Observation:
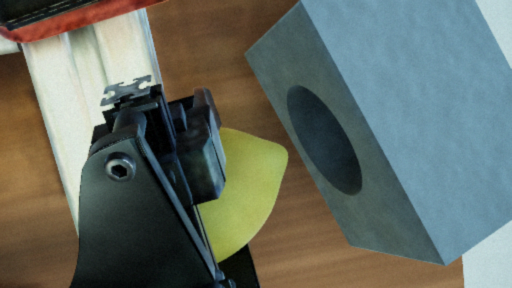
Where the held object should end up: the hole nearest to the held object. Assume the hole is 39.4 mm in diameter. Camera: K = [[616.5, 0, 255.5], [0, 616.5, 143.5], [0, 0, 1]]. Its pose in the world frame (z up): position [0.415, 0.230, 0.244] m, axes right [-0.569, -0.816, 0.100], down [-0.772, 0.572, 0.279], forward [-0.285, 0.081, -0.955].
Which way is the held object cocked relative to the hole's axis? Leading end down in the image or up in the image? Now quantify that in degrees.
4° down
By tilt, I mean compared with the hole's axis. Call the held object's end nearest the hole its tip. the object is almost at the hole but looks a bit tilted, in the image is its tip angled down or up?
its tip is angled down.
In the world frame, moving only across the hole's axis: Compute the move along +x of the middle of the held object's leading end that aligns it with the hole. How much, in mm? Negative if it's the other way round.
-3.7
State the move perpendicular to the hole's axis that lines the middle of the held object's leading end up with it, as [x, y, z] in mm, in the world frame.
[-3.7, 1.2, -1.5]
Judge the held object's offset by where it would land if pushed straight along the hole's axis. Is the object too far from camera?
No
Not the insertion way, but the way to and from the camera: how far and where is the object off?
2.8 mm too close to the camera
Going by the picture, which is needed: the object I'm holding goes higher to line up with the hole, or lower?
lower
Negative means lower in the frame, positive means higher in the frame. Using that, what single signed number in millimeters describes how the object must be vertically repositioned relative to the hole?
-3.0 mm
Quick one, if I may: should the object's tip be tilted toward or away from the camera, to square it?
Away
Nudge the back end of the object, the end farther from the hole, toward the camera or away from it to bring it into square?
Toward the camera
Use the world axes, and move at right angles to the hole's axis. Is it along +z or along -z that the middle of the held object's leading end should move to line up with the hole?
-z
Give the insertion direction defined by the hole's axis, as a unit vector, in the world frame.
[-0.18, -0.94, -0.29]
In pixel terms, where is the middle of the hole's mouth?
(322, 141)
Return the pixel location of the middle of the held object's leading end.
(286, 150)
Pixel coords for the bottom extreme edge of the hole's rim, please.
(355, 196)
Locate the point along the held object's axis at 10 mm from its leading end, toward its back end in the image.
(257, 165)
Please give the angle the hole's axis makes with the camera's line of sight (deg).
70
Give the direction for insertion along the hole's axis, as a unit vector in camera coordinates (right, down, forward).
[0.84, -0.48, 0.25]
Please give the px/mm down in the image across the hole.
3.2
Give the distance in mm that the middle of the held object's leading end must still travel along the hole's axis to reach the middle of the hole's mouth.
12.4 mm
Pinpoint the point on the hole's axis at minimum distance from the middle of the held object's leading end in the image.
(289, 160)
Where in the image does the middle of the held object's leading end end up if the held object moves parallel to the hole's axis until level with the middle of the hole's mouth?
(320, 131)
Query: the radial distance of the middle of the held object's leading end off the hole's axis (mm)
4.1
